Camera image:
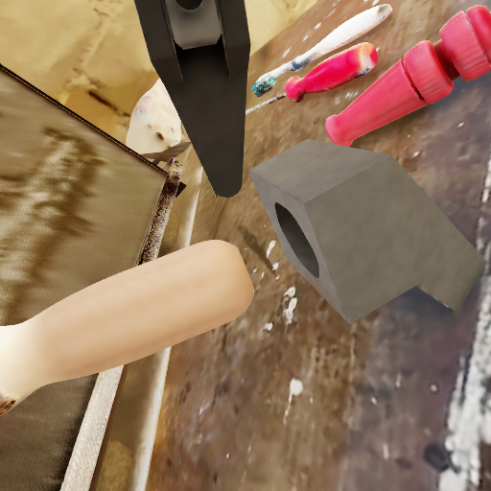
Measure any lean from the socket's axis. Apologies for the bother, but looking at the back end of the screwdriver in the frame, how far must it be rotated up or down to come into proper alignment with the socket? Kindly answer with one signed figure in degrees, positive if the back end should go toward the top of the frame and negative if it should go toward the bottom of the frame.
-7°
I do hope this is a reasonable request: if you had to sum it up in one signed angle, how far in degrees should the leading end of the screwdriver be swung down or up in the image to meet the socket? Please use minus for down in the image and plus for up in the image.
+7°
